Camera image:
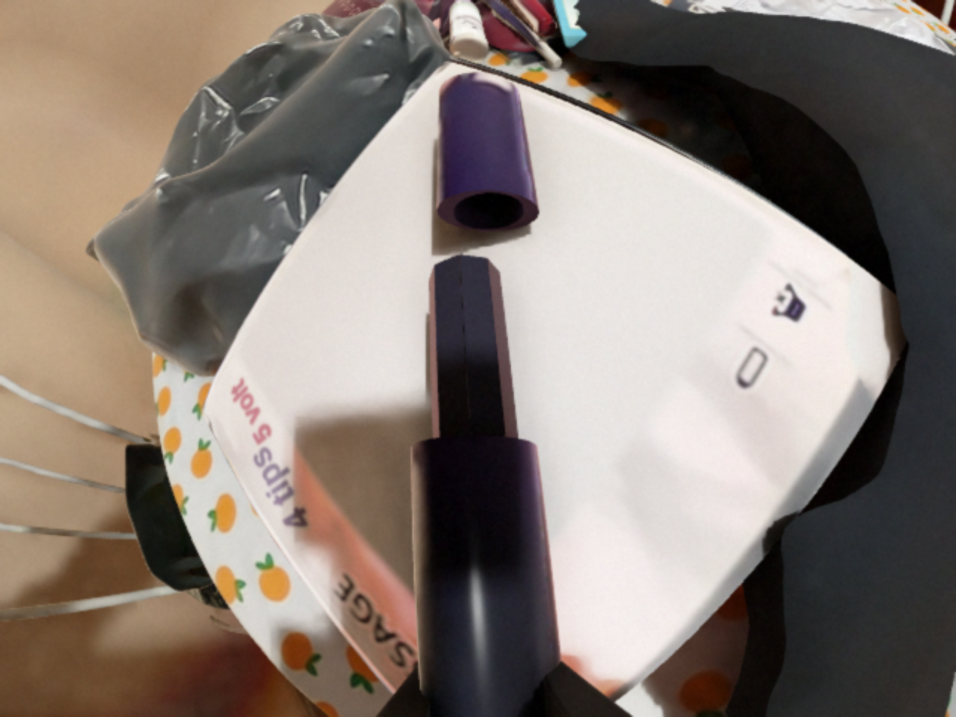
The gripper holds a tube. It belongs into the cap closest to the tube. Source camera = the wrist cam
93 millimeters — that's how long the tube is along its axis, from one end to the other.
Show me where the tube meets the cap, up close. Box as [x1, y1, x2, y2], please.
[230, 110, 640, 520]
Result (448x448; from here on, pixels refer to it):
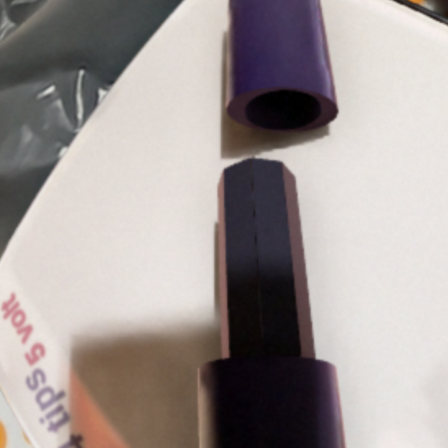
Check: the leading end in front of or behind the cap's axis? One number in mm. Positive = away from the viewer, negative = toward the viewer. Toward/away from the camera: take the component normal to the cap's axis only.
0.3
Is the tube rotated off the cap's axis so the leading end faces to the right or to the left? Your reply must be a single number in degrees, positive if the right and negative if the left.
-2
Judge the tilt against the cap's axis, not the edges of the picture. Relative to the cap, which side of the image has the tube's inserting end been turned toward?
Left
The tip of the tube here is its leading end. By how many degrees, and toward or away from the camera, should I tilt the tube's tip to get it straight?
12 degrees, toward the camera.
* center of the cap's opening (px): (283, 111)
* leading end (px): (256, 181)
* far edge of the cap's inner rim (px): (283, 130)
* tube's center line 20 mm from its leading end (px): (263, 285)
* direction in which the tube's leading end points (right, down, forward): [-0.07, -0.90, 0.43]
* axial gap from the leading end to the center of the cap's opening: 14.2 mm
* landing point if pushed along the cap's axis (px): (253, 113)
